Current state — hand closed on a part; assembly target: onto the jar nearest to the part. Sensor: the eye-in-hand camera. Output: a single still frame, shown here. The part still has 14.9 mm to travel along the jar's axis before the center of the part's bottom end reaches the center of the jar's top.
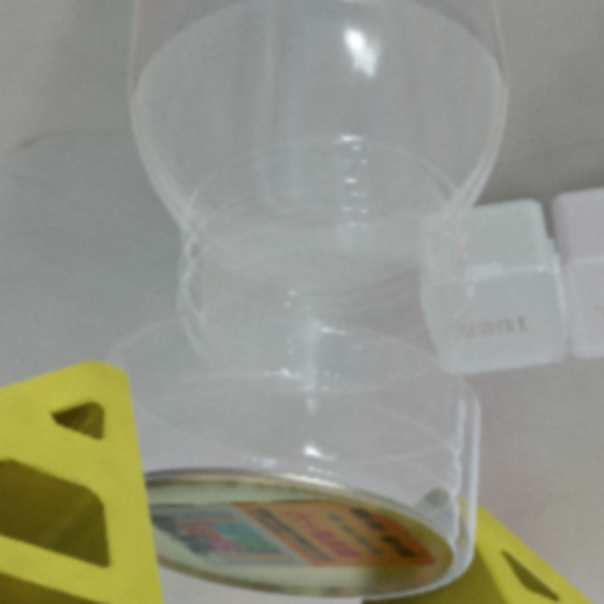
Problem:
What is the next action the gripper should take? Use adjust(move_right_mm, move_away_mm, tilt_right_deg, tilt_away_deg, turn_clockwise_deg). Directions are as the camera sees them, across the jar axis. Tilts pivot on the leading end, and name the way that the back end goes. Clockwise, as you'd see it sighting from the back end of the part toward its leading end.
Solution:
adjust(4.3, 11.6, 8, -6, 0)
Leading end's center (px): [291, 395]
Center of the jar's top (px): [328, 327]
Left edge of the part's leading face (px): [106, 376]
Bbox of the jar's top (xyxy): [184, 246, 471, 397]
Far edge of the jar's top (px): [329, 397]
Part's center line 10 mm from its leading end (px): [279, 491]
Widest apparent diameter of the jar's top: 287 px
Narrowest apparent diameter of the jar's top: 150 px
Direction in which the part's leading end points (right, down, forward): [0.12, -0.80, 0.59]
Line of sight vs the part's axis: 68°
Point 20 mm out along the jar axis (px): [335, 491]
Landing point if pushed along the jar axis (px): [288, 273]
